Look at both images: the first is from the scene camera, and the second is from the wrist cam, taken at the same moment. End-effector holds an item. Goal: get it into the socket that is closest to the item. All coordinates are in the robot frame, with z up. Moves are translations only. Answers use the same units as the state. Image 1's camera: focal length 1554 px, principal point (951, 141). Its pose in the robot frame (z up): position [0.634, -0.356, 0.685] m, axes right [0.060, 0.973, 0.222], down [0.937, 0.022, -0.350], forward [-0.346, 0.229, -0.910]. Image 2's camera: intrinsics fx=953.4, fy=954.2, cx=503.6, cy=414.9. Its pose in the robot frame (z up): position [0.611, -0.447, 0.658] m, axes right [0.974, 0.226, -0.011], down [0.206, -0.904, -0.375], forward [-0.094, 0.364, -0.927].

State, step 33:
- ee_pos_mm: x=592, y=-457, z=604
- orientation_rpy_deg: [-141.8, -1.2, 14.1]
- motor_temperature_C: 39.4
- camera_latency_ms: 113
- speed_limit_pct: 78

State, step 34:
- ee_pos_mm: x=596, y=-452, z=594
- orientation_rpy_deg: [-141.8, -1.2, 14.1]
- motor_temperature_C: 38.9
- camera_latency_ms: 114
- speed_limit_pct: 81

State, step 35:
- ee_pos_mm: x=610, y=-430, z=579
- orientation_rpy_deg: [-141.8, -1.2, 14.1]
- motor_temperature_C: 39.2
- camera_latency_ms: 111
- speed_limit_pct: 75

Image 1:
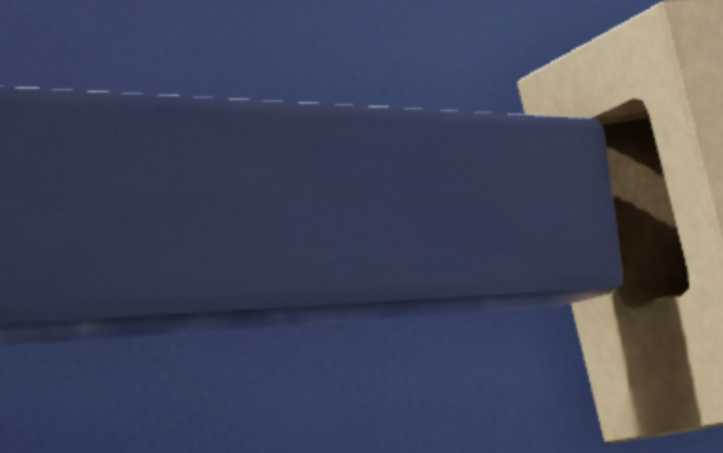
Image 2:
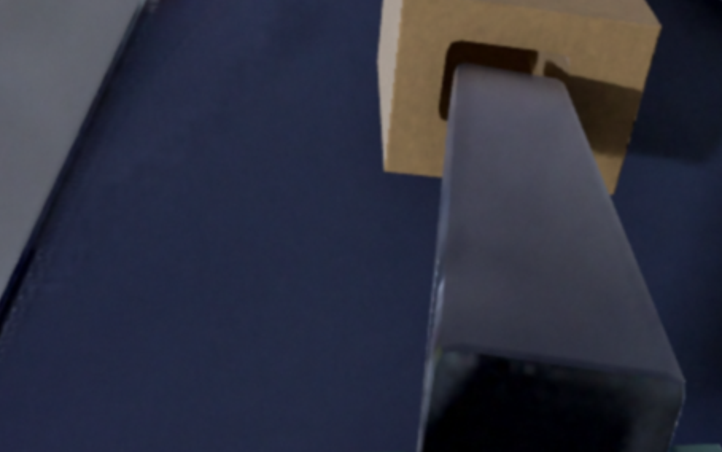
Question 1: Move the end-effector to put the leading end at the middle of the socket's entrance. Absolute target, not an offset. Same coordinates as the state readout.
x=609, y=-425, z=577
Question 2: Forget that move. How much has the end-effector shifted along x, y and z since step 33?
x=18, y=27, z=-25
